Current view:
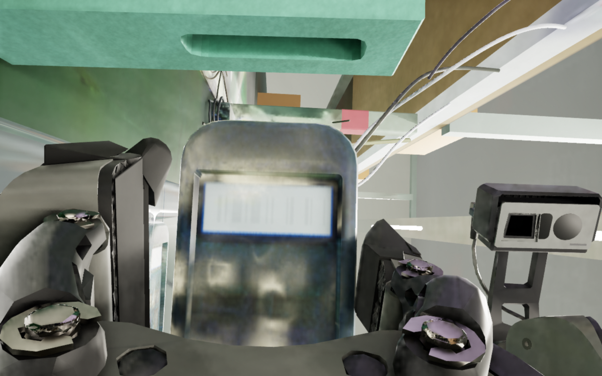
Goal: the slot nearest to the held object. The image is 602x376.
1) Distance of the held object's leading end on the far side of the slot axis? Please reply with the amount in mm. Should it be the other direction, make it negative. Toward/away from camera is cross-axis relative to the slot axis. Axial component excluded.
3.7
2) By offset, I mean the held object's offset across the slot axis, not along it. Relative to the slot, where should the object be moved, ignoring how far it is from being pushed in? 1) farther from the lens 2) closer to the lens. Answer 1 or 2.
2
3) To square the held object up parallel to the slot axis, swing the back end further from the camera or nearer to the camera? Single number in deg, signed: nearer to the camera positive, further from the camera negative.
0
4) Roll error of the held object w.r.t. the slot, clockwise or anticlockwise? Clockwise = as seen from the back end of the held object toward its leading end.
Clockwise
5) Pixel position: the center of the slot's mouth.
(274, 48)
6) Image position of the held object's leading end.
(271, 123)
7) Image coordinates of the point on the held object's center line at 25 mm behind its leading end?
(268, 203)
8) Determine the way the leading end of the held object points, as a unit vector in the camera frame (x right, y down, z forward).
[0.03, -0.99, 0.11]
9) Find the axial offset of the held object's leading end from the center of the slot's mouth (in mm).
22.5
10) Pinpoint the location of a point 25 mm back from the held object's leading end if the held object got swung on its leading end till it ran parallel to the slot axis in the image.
(268, 203)
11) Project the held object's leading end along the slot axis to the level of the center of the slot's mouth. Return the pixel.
(274, 53)
